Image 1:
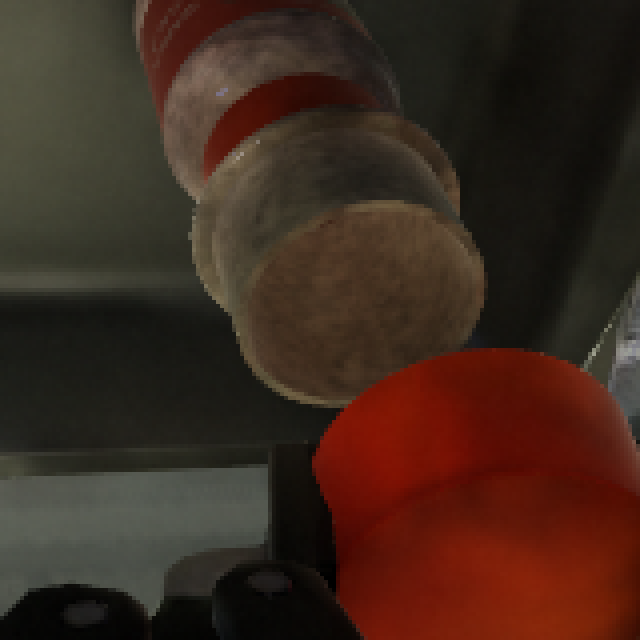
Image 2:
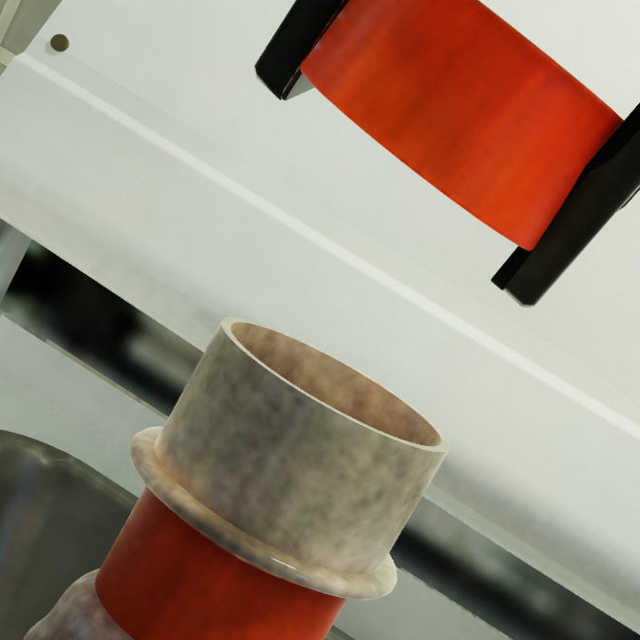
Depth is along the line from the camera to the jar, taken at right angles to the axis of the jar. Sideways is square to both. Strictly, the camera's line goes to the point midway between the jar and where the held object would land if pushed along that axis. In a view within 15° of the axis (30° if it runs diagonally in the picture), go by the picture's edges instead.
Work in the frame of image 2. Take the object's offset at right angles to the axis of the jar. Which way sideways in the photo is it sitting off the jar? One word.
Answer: left

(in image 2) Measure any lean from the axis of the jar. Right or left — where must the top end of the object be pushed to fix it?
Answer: It must be pushed to the left.

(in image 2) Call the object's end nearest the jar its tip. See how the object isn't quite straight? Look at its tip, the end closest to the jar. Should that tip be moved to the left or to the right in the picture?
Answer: Right

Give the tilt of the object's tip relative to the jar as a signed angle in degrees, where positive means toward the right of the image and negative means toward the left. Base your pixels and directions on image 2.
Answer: -9°

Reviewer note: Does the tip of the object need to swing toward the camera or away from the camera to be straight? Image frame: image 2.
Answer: The tip needs to swing 2° toward the camera.

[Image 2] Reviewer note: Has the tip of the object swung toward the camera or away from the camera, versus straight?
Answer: The tip has swung 2° away from the camera.

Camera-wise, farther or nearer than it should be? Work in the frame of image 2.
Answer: Farther
